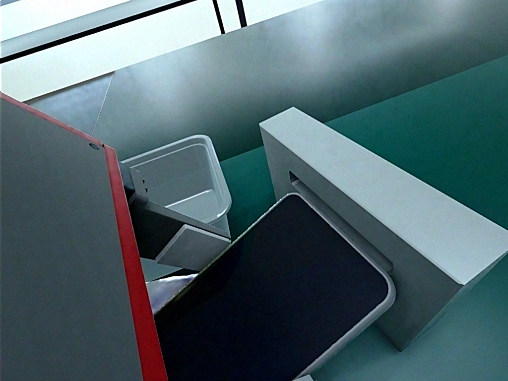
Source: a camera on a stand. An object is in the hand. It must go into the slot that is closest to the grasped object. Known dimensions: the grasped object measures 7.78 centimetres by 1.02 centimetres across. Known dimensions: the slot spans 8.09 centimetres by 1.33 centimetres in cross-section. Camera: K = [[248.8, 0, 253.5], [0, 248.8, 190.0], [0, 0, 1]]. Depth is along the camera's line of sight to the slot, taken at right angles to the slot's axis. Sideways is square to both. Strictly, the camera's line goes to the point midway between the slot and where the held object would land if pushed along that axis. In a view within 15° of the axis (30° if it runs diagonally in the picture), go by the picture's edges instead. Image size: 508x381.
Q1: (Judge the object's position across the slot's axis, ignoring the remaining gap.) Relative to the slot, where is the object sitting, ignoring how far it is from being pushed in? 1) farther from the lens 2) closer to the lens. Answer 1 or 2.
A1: 2

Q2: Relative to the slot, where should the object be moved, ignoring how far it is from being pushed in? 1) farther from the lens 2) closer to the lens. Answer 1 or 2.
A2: 1

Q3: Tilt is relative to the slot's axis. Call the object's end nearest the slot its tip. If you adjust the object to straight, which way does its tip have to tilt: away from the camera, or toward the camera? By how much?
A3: Away from the camera, 17 degrees

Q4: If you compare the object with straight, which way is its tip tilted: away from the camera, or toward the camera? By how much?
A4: Toward the camera, 17 degrees

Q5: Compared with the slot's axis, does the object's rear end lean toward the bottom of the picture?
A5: Yes

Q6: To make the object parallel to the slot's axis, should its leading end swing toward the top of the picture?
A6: No

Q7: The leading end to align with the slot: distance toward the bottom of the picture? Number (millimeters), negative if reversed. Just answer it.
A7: -9

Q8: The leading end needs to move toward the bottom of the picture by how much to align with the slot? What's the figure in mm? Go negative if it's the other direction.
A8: -9

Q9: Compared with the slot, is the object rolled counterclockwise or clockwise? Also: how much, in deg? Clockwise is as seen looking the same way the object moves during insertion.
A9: 0°
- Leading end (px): [340, 230]
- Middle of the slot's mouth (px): [330, 214]
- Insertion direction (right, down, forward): [0.86, -0.47, 0.20]
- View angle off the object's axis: 84°
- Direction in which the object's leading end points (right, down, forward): [0.74, -0.67, -0.03]
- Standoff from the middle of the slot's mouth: 3 mm
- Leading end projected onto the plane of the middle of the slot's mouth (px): [344, 227]
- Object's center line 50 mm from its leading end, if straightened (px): [259, 282]
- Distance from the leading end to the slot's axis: 11 mm
